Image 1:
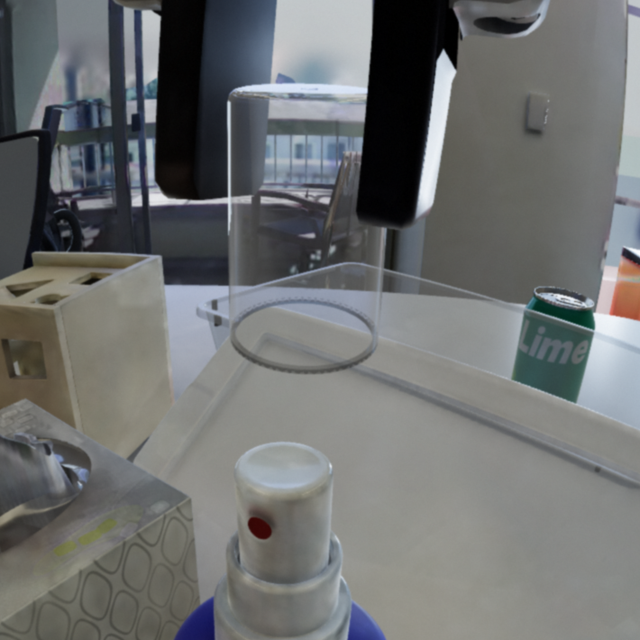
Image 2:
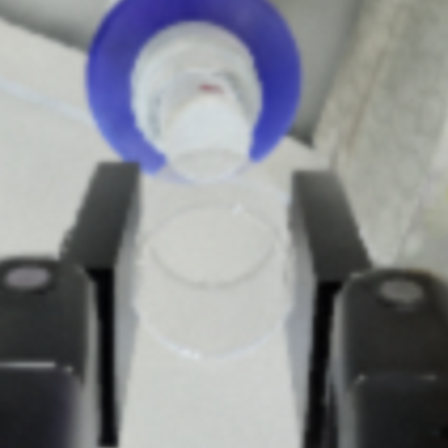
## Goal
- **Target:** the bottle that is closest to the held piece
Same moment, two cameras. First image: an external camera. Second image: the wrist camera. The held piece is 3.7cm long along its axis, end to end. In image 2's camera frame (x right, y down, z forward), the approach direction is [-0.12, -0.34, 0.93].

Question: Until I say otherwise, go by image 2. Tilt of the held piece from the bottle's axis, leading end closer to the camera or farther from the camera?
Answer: farther
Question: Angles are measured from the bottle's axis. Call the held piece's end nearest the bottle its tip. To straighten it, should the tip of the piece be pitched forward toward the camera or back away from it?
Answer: The tip should be pitched forward toward the camera.
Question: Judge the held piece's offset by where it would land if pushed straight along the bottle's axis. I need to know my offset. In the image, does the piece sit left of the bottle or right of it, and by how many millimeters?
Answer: Left of it, 2 mm
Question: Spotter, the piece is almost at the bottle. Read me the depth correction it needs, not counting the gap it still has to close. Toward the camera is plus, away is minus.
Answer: +8 mm
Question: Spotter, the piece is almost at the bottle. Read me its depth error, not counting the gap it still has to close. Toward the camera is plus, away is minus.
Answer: -8 mm
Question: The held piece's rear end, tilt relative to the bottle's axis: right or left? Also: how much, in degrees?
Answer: 1° left
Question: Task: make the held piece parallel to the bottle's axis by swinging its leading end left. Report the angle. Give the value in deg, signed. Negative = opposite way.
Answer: 1
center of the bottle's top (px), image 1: (283, 465)
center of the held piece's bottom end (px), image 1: (304, 333)
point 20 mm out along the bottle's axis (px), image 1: (285, 350)
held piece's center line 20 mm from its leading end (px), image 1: (307, 209)
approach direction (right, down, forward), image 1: [0.01, 0.86, 0.51]
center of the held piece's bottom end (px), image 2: (211, 219)
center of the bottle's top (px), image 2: (207, 140)
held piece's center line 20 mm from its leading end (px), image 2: (212, 249)
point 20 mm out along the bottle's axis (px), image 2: (213, 173)
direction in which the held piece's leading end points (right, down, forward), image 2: [-0.07, -0.22, 0.97]
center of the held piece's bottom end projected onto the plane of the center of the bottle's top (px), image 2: (205, 182)
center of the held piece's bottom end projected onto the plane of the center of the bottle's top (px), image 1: (300, 441)
